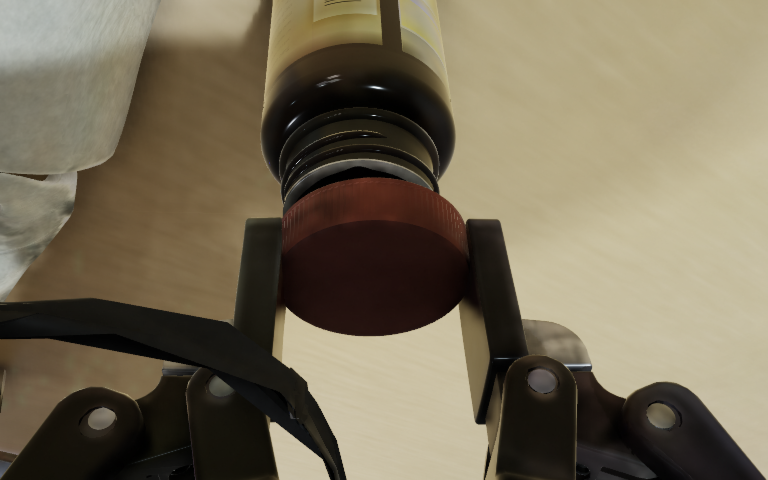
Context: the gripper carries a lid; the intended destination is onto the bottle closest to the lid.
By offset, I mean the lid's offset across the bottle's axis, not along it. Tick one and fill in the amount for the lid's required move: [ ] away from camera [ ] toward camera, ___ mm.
Away from camera, 1.5 mm

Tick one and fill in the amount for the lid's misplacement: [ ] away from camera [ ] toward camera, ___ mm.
Toward camera, 1.5 mm

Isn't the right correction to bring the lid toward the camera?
No

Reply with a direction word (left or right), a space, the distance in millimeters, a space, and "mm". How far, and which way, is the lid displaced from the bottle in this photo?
right 2.2 mm

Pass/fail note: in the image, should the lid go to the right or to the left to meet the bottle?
To the left
